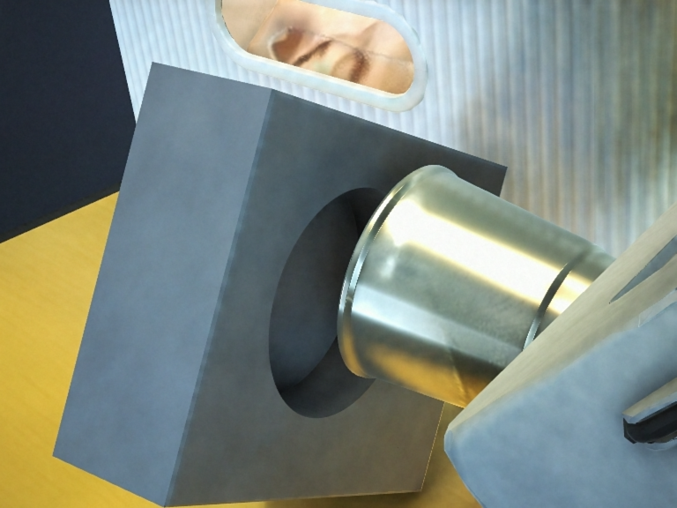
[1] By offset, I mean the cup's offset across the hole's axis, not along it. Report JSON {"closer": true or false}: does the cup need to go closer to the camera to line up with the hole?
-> {"closer": true}
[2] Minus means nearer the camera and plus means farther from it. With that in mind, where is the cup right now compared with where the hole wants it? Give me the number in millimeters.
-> +5.8 mm
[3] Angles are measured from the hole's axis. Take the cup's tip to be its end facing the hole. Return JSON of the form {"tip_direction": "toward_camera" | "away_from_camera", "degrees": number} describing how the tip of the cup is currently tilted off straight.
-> {"tip_direction": "toward_camera", "degrees": 6}
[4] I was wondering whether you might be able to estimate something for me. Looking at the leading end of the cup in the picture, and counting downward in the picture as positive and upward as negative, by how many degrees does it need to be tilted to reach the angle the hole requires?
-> +5°
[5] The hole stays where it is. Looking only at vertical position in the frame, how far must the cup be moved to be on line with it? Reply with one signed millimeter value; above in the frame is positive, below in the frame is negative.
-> -13.6 mm
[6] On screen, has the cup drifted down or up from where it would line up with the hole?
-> Up
